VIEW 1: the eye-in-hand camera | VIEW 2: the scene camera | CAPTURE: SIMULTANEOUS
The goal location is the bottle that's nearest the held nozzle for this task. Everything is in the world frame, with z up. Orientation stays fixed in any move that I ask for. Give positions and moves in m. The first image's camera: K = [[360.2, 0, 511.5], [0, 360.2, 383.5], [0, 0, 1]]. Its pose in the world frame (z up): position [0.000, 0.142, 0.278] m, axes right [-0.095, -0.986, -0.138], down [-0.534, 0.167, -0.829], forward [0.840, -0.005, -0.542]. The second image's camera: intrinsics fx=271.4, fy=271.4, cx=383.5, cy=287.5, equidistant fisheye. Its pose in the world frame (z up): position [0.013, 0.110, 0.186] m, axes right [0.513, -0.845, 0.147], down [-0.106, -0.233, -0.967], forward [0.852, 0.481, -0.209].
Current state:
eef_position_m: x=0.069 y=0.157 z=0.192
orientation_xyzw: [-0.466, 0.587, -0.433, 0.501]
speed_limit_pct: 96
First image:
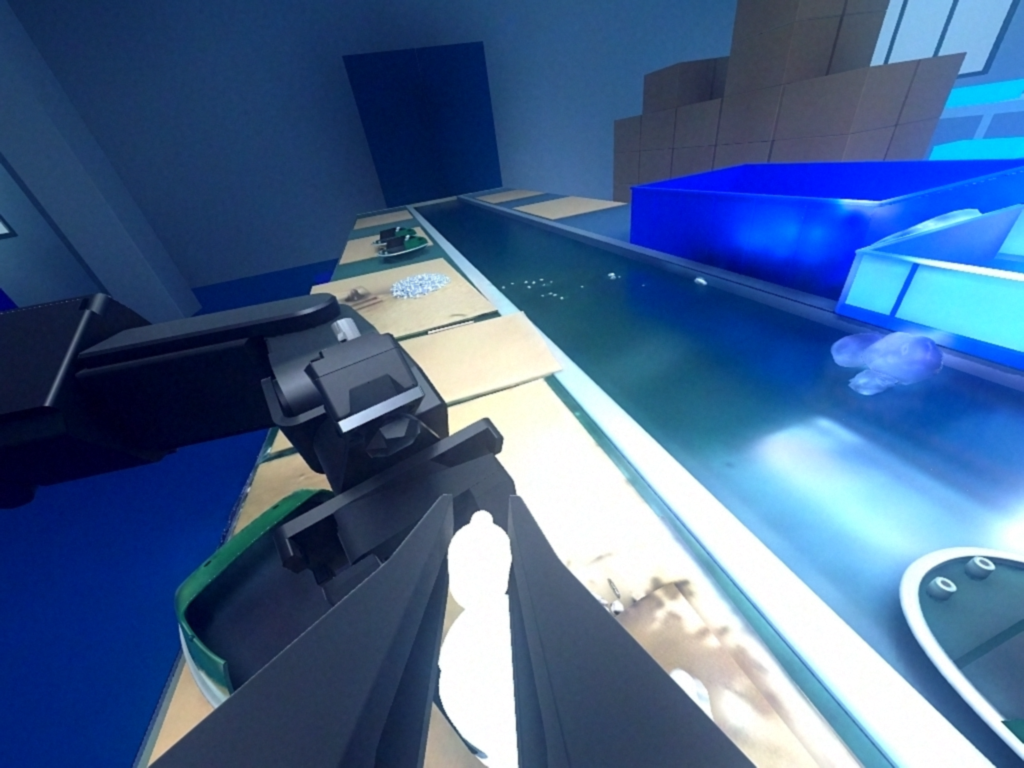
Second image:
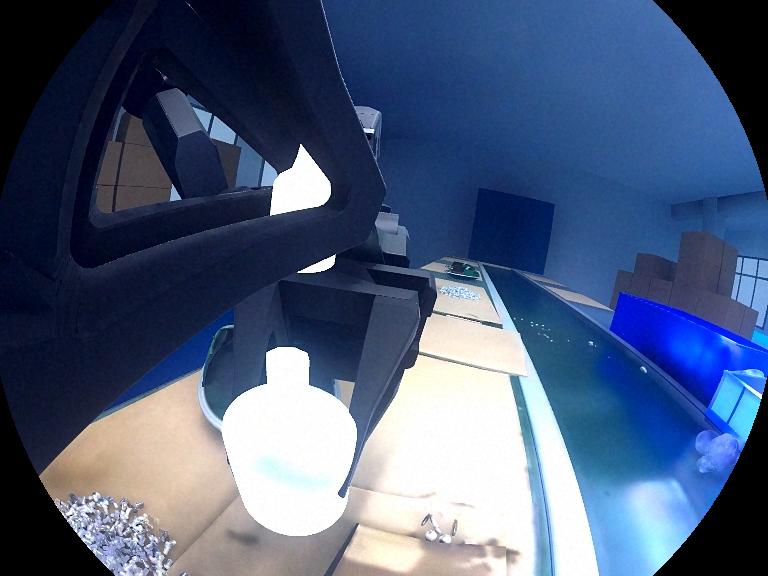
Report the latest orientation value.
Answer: [-0.466, 0.587, -0.433, 0.501]
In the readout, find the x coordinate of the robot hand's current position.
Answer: 0.069 m
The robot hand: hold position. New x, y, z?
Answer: x=0.069 y=0.157 z=0.192
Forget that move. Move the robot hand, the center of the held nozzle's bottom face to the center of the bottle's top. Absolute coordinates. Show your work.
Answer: Now at x=0.069 y=0.157 z=0.192
Move by x=0.000 y=0.003 z=-0.029
x: 0.069 + 0.000 = 0.069
y: 0.157 + 0.003 = 0.160
z: 0.192 - 0.029 = 0.163
=> x=0.069 y=0.160 z=0.163
